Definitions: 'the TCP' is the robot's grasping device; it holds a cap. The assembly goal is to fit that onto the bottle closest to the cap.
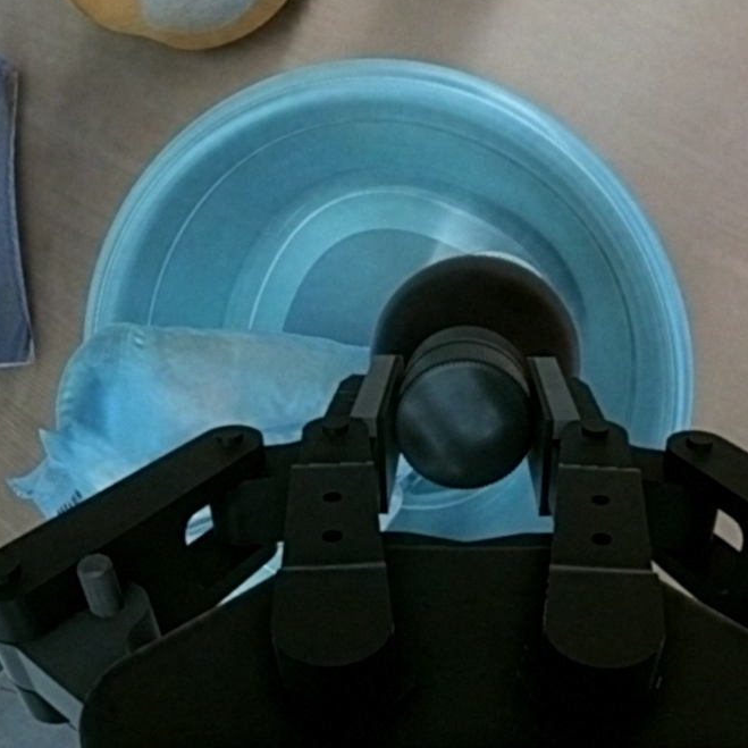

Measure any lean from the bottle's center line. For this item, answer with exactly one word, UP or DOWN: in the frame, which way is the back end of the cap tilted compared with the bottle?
DOWN
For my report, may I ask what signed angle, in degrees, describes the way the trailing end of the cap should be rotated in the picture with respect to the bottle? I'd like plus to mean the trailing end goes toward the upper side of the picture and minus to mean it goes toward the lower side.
+4.7°
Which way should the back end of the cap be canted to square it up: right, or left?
It should be canted left.
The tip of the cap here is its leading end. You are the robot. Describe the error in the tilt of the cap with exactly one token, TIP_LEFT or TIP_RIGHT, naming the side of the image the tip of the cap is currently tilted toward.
TIP_LEFT
